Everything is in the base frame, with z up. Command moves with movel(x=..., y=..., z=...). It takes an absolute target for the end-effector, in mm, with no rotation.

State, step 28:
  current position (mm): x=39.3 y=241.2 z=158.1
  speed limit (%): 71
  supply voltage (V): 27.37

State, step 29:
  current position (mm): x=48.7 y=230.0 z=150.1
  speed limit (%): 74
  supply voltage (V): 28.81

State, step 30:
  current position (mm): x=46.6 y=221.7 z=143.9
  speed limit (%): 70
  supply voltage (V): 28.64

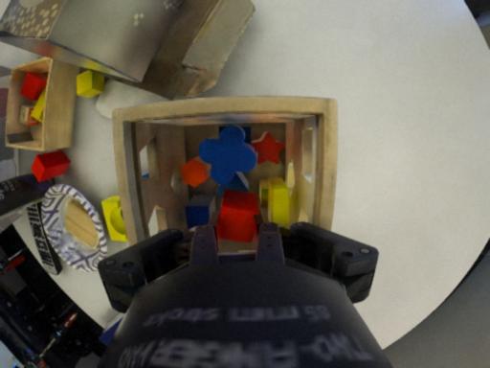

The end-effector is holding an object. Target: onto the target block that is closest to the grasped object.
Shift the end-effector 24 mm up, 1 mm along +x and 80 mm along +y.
movel(x=47.6, y=301.7, z=167.9)

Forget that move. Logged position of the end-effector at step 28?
x=39.3 y=241.2 z=158.1

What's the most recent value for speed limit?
70%
